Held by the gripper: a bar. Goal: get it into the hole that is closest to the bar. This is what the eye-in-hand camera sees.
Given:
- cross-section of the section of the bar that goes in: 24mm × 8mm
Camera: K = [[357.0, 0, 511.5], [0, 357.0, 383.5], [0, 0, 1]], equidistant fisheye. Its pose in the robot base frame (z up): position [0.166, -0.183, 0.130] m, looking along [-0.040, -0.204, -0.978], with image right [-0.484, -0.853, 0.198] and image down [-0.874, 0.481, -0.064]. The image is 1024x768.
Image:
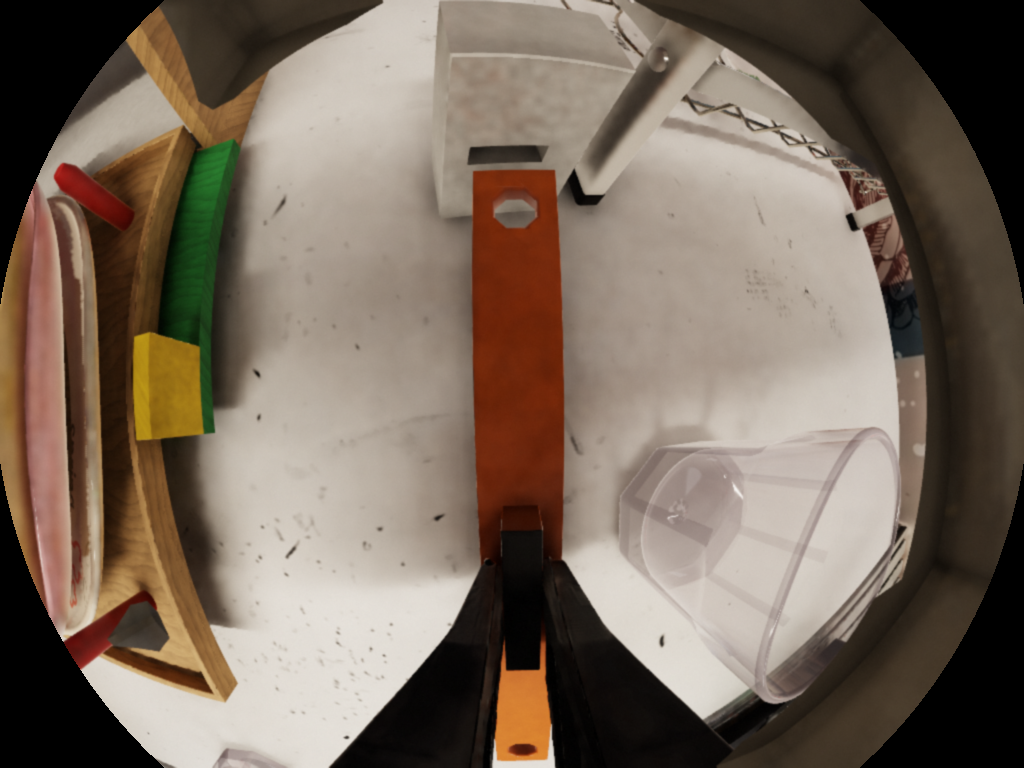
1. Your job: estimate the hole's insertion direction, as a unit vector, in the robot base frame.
[0.95, -0.31, 0.00]

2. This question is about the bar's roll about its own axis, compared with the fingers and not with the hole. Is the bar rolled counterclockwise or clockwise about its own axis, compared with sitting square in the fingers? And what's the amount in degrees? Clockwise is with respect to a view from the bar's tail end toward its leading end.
counterclockwise, 1°

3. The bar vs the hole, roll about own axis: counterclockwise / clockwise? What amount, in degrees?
counterclockwise, 12°

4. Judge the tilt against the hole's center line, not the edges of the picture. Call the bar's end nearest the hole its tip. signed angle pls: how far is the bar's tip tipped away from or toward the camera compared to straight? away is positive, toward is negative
-3°

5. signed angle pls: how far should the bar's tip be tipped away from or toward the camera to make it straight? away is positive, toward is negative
+3°

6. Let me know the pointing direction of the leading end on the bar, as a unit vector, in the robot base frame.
[0.88, -0.46, 0.10]

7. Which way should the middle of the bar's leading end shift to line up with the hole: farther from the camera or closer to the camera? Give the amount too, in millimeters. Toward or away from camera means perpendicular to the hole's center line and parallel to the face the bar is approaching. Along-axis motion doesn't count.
farther, 2 mm

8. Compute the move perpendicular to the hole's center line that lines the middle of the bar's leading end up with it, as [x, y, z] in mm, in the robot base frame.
[-0.1, -0.4, -1.7]

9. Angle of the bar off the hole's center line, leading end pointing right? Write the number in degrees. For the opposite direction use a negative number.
11

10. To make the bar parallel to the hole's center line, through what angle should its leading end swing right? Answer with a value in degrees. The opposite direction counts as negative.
-11
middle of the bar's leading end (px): (514, 175)
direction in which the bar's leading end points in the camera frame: [-0.02, -1.00, -0.04]
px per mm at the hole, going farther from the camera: 1.8
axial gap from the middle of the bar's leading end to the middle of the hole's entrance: 10 mm
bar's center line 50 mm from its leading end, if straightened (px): (551, 333)
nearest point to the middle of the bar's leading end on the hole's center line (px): (514, 178)
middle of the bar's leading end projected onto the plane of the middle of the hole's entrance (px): (507, 151)
